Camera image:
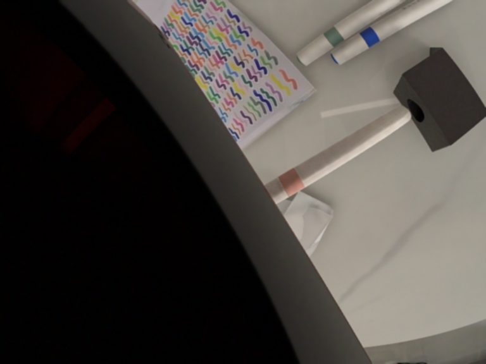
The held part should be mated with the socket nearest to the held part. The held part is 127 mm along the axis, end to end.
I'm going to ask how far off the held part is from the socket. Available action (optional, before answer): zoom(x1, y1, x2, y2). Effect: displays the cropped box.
zoom(320, 40, 440, 160)
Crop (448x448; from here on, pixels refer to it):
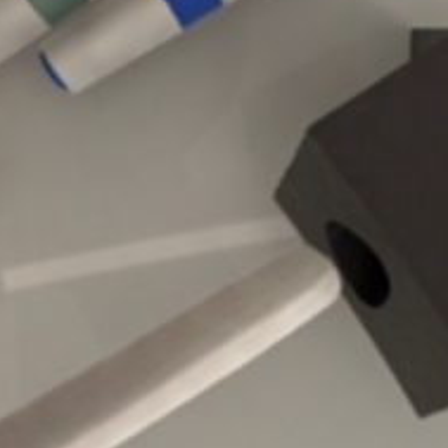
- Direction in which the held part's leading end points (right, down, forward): [0.85, -0.50, -0.16]
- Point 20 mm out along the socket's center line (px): (281, 318)
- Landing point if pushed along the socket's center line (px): (362, 242)
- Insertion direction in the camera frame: [0.79, -0.52, -0.32]
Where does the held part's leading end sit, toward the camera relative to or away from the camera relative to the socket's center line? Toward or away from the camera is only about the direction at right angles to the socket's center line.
Toward
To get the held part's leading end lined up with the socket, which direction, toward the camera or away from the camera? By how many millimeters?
Away, 7.2 mm
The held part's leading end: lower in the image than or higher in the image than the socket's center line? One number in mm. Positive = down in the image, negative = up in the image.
-3.0
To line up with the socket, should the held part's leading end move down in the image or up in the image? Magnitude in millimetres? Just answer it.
Down, 3.0 mm
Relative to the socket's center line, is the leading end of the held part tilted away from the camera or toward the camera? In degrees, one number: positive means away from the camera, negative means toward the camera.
+10
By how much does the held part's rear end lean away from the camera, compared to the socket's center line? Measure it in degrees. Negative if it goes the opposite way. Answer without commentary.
-10
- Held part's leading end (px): (320, 272)
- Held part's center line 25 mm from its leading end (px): (219, 336)
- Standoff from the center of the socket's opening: 10.9 mm
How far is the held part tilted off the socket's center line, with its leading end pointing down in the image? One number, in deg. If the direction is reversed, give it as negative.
+1
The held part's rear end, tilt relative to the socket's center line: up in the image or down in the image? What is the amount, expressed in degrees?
Up, 1 degree
